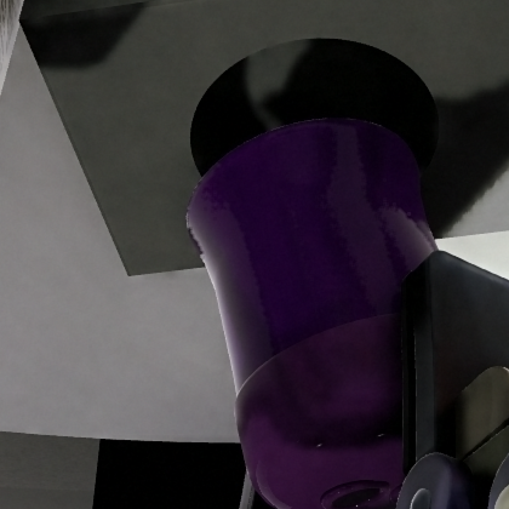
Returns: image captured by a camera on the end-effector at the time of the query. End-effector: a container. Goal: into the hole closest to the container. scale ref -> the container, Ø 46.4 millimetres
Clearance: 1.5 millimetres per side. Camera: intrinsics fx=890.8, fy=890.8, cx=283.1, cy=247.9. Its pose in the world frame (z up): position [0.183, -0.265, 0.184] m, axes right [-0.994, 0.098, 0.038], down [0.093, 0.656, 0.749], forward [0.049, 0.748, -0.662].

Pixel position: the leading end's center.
(301, 196)

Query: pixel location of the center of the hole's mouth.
(314, 142)

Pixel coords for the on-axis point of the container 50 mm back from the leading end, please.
(376, 430)

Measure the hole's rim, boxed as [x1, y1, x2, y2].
[190, 38, 439, 226]

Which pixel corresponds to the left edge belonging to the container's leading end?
(186, 224)

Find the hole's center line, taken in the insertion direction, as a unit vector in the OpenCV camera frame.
[-0.04, -0.75, 0.66]

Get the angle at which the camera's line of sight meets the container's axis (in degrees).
55 degrees

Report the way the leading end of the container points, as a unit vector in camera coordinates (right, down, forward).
[-0.24, -0.81, 0.54]

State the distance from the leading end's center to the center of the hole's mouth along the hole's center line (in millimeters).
9 mm

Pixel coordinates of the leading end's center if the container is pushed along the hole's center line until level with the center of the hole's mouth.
(299, 164)

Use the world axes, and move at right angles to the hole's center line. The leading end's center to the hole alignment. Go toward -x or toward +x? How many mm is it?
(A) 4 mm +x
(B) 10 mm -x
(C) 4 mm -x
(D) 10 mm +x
C

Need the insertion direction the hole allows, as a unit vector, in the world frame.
[0.00, 0.00, -1.00]

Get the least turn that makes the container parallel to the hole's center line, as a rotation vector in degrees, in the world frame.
[9, 11, 0]

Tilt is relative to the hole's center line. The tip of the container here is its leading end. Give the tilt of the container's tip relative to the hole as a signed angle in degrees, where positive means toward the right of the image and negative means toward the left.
-11°

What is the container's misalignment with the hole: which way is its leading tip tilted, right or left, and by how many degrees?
Left, 11 degrees

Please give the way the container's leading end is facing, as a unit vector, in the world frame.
[0.19, -0.15, -0.97]

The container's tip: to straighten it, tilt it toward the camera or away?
Away, by 9°.

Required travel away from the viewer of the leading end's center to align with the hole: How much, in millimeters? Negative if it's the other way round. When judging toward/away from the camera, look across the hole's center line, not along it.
-6

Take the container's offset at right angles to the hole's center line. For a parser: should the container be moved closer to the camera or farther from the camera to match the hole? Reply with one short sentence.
It should be moved closer to the camera.
